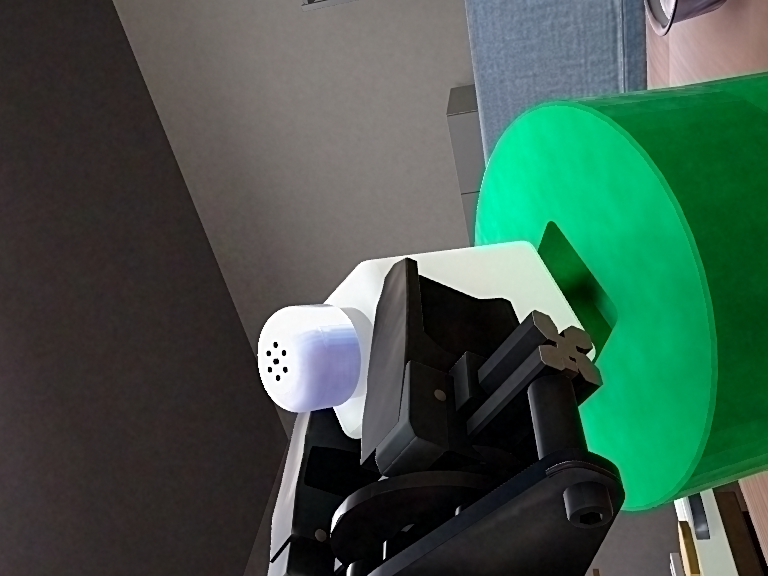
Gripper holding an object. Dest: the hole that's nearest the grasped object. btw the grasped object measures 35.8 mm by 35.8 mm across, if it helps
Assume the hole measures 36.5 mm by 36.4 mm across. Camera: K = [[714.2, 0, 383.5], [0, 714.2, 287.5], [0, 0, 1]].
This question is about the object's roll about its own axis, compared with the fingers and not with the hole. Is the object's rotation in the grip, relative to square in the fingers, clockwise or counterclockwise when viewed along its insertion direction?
Clockwise

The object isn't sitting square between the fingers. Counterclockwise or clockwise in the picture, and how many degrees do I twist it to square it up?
Counterclockwise, 7°

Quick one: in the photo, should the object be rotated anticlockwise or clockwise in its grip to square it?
It should be rotated anticlockwise in its grip.

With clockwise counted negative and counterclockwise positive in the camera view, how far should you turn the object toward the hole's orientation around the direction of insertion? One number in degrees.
+11°

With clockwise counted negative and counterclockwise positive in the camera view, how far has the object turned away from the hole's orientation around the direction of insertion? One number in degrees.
-11°

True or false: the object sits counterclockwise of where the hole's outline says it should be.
False.

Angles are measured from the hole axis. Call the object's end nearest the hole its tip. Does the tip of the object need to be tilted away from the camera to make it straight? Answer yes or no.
no

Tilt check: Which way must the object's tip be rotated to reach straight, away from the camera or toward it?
The tip must be rotated 25° toward the camera.

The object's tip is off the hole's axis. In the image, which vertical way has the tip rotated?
Down

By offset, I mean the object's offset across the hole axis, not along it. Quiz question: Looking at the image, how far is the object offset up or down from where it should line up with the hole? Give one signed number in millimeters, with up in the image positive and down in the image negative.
-3.6 mm

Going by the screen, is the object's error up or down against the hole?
The error is down on the screen.

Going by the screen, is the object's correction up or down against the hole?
The correction is up on the screen.

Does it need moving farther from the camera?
Yes.

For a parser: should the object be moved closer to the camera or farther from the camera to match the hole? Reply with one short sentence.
It should be moved farther from the camera.

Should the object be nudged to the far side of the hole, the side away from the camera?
Yes
